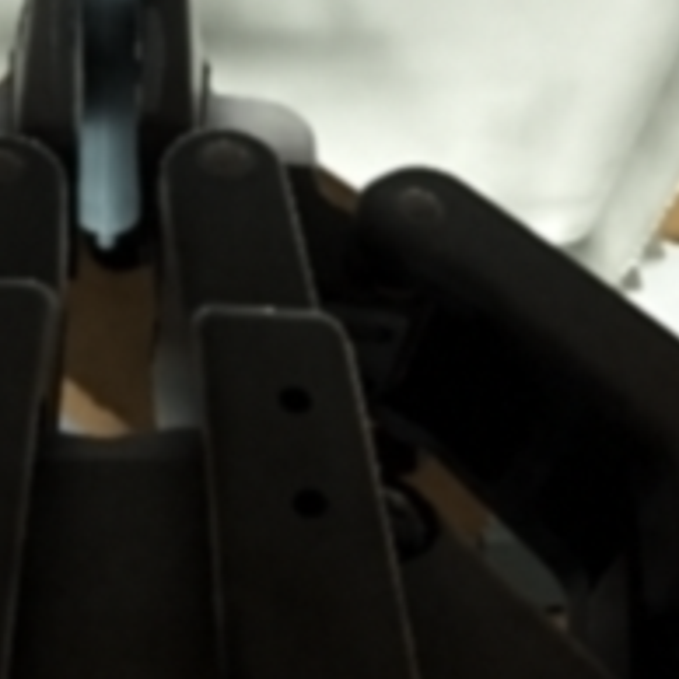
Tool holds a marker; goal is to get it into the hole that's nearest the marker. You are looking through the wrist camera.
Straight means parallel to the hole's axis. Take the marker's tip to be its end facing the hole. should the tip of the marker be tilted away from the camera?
yes
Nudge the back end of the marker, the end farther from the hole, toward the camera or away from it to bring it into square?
Toward the camera
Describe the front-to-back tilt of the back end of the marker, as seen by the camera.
Leaning away from the camera
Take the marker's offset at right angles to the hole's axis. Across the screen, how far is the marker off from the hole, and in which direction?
2 mm to the left
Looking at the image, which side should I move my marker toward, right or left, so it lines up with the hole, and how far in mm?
Right, 2 mm
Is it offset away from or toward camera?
Toward
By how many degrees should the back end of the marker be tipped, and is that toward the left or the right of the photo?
2°, toward the left.
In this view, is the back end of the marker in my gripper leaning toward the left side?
No
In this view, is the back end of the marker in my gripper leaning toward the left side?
No
